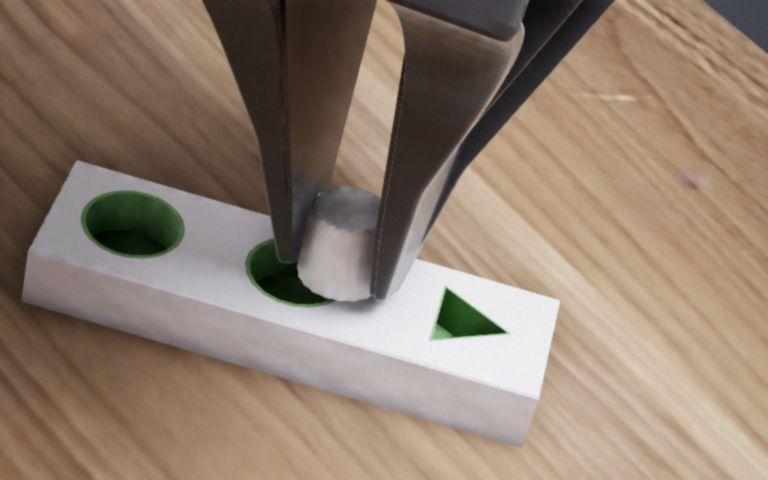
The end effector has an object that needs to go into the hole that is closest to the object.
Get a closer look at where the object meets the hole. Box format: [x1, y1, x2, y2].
[160, 130, 450, 420]
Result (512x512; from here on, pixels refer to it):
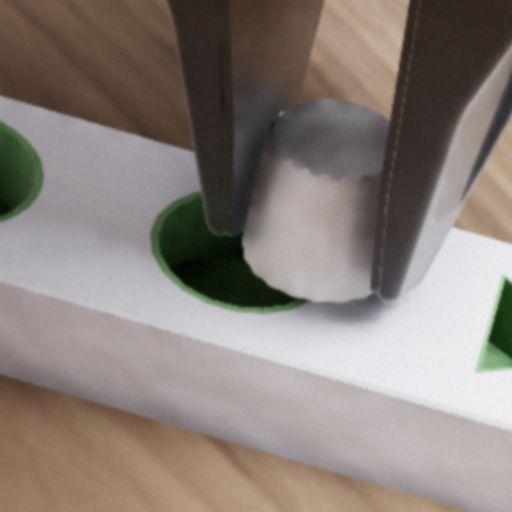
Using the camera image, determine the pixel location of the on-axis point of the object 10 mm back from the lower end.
(331, 181)
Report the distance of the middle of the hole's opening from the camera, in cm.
44.0 cm
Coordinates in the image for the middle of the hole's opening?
(242, 250)
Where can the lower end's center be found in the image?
(320, 252)
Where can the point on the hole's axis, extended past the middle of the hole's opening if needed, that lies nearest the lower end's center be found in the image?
(245, 237)
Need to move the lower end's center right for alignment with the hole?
no
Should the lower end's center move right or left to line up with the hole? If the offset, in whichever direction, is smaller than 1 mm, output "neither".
left
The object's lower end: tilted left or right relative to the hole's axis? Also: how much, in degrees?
right, 4.6°
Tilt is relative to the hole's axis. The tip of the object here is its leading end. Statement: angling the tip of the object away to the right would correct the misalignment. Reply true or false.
false
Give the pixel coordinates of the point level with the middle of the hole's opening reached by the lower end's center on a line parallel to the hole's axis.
(317, 265)
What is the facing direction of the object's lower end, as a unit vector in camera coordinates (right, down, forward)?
[-0.13, 0.79, 0.60]
